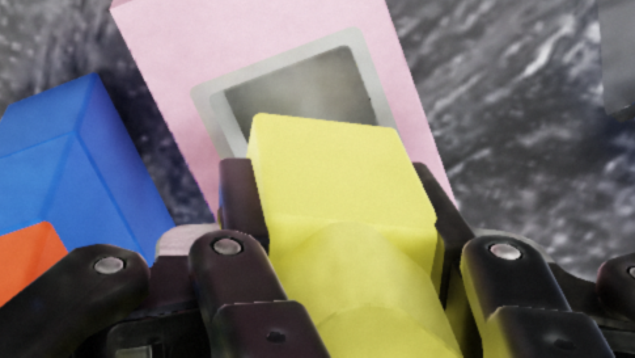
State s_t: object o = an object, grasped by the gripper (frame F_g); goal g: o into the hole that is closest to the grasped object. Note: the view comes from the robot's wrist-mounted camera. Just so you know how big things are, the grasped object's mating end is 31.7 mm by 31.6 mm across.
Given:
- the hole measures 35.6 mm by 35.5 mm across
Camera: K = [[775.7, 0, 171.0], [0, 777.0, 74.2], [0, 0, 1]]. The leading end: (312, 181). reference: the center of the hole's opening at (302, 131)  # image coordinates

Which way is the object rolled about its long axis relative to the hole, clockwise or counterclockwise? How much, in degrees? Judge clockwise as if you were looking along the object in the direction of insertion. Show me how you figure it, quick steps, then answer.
Across its leading end, its midline runs from (242, 173) to (381, 189)
Matched to the hole, that would run from (247, 204) to (380, 157)
So it's rolled about 31° clockwise
So: 31° clockwise

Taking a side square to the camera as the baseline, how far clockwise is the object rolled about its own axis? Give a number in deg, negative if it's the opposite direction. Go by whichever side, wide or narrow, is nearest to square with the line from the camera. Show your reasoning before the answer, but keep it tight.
Across its leading end, its midline runs from (242, 173) to (381, 189)
Square to the camera, that would run from (244, 197) to (382, 165)
So it's rolled about 23° clockwise
So: 23

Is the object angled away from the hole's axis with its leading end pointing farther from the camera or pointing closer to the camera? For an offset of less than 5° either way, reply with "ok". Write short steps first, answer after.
Leading end at (312, 181)
50 mm back along its center line: (354, 346)
If it were straight, that would be at (346, 344)
The difference has a component of 3.6 px farther from the camera
At about 4.6 px/mm, that's 3.6 / 4.6 = 0.8 mm
Its rear end leans asin(0.8 / 50) = 1° that way, so its leading end points closer to the camera
So: ok

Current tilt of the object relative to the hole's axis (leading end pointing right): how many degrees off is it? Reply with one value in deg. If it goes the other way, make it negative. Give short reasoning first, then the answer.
Leading end at (312, 181)
50 mm back along its center line: (354, 346)
If it were straight, that would be at (346, 344)
The difference has a component of 7.9 px right
At about 6.09 px/mm, that's 7.9 / 6.09 = 1.3 mm
Its rear end leans asin(1.3 / 50) = 1° that way, so its leading end points left
So: -1

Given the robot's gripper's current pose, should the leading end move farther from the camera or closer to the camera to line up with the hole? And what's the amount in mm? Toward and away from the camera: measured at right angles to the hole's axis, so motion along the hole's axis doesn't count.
3.5 mm closer
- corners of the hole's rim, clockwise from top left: (206, 96), (348, 42), (395, 165), (260, 211)
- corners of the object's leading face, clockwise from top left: (254, 111), (398, 128), (366, 245), (232, 230)
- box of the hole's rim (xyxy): [206, 42, 395, 211]
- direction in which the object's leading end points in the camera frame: [0.02, -0.43, 0.90]
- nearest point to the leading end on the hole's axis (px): (309, 168)
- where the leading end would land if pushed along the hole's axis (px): (304, 143)
